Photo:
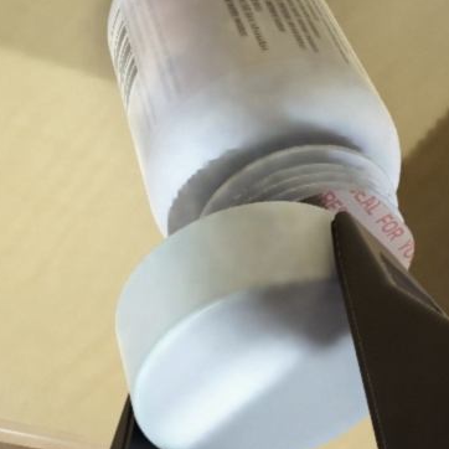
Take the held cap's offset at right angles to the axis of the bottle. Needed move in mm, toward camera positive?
-9 mm
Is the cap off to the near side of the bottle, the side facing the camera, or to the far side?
near
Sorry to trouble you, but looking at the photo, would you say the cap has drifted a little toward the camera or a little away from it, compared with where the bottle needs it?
toward
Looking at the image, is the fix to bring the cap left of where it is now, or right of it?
The fix is to bring it right.
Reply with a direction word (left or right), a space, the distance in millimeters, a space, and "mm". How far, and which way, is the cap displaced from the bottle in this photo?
left 13 mm
